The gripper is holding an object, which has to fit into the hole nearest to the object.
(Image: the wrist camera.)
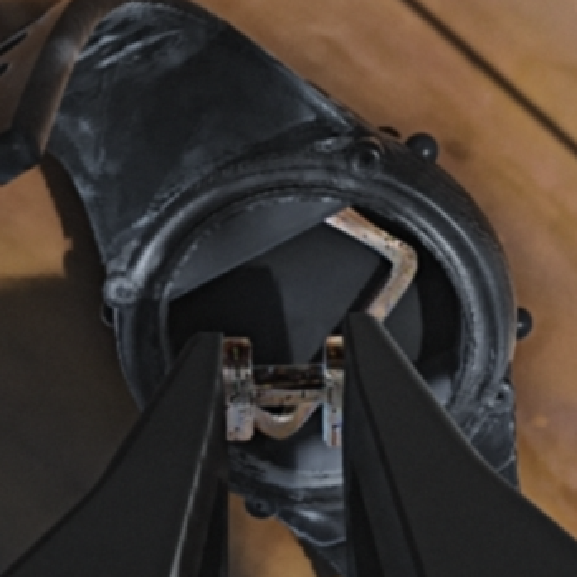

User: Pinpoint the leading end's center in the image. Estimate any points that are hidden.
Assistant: (287, 381)
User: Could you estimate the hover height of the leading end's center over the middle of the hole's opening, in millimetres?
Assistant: 9.5
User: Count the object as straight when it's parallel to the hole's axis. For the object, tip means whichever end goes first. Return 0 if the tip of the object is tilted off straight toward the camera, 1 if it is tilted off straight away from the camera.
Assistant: 0
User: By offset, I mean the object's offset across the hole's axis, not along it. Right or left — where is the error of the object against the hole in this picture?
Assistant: Left
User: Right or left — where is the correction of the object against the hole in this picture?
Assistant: Right
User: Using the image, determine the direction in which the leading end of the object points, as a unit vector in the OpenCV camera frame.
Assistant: [-0.01, -0.59, 0.81]
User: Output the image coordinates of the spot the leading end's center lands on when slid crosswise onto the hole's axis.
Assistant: (302, 384)
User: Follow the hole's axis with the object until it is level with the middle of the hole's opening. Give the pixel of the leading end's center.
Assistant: (295, 344)
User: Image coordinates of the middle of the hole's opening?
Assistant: (309, 347)
